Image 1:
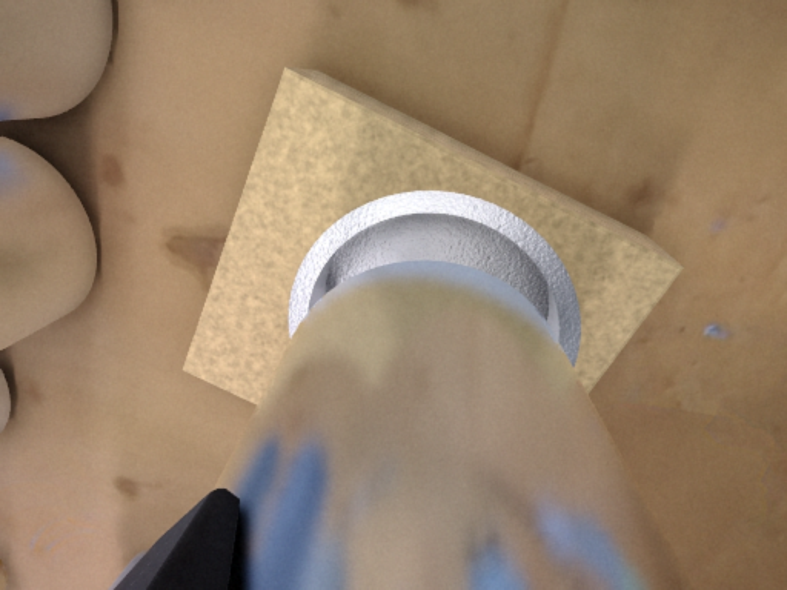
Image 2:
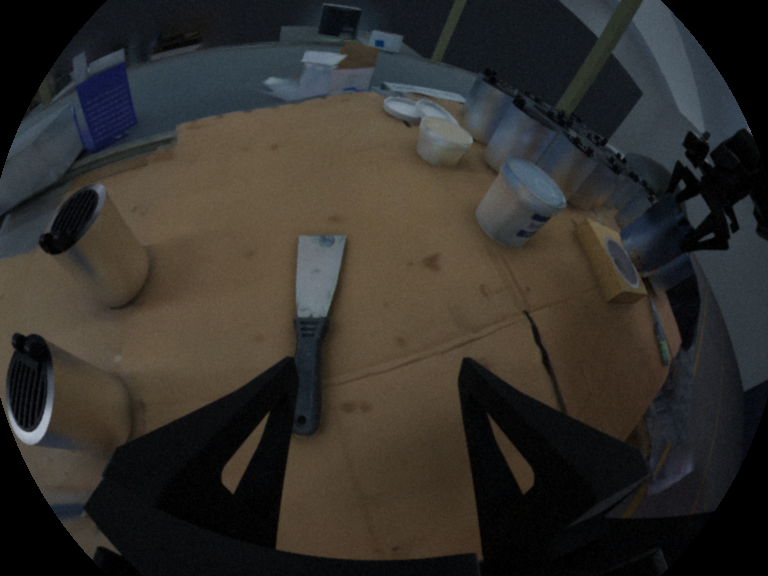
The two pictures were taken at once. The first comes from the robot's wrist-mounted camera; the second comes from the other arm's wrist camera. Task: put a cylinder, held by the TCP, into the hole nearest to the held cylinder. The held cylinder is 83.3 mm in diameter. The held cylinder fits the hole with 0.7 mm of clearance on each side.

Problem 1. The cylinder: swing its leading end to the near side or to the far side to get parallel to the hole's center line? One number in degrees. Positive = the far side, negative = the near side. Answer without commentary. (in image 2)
0.8
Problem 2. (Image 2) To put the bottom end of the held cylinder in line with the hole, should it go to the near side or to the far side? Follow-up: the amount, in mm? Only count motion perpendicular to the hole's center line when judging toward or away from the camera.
far side, 6.0 mm
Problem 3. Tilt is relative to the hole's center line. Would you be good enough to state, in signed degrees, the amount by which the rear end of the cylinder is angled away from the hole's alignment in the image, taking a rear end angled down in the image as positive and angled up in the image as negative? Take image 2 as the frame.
+5.0°
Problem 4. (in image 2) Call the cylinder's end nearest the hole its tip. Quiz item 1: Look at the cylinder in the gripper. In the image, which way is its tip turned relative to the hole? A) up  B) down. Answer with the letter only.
A
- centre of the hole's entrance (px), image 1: (429, 336)
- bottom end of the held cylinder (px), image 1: (422, 394)
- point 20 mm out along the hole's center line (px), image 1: (424, 365)
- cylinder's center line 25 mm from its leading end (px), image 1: (423, 448)
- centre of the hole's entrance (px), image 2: (622, 261)
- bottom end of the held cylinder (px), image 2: (633, 253)
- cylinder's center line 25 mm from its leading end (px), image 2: (645, 245)
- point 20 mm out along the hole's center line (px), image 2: (631, 254)
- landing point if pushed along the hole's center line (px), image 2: (622, 262)
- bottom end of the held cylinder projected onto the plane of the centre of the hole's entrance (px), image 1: (428, 352)
